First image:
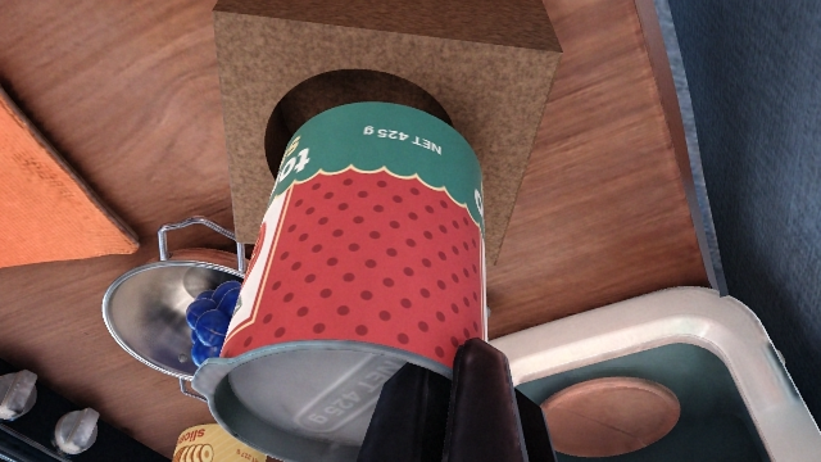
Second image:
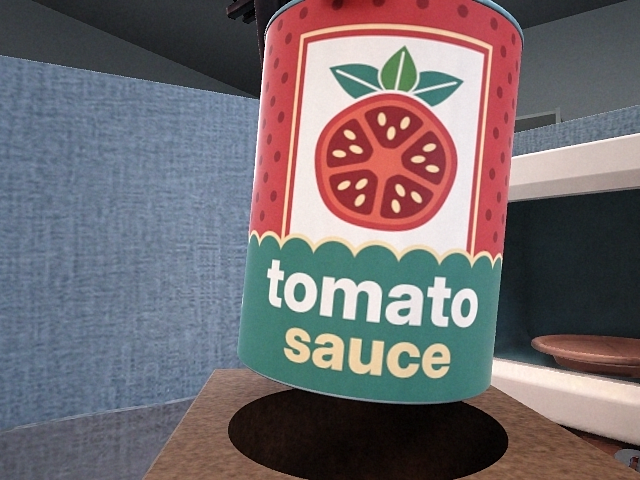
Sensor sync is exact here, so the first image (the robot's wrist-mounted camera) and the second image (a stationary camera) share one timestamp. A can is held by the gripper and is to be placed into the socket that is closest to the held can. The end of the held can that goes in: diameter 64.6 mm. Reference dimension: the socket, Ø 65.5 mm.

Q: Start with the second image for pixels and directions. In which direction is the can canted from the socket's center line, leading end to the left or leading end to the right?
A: Left

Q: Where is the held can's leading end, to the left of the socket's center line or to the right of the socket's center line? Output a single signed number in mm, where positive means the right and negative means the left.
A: -1

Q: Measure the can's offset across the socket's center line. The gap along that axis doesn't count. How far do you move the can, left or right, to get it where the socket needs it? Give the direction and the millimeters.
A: 1 mm right

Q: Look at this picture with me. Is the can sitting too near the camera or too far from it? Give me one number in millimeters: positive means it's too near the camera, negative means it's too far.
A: -7 mm

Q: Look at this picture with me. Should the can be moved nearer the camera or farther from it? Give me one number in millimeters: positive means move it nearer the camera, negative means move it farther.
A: +7 mm

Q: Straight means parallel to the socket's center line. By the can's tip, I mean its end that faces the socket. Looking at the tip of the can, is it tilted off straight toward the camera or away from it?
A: Away

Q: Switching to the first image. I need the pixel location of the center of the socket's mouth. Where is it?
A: (362, 156)

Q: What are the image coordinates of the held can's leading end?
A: (382, 182)

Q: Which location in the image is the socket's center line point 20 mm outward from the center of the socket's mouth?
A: (358, 193)

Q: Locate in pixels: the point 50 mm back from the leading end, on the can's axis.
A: (365, 309)

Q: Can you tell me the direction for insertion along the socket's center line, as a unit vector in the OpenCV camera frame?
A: [0.00, -0.68, 0.74]

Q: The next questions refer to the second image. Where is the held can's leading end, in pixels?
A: (359, 360)

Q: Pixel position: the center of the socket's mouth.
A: (363, 420)

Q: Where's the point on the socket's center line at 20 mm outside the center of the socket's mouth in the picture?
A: (363, 337)

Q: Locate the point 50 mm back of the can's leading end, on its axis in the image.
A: (377, 171)

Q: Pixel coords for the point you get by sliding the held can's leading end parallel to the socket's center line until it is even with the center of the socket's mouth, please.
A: (359, 410)

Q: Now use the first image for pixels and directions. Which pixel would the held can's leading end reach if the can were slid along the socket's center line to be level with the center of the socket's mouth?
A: (383, 159)

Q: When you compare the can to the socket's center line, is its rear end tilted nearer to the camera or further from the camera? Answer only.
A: Further

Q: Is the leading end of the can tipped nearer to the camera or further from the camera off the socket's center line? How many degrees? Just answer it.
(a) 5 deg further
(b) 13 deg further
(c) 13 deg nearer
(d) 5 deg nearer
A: d

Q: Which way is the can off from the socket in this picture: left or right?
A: right

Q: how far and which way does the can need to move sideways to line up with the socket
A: 7 mm left
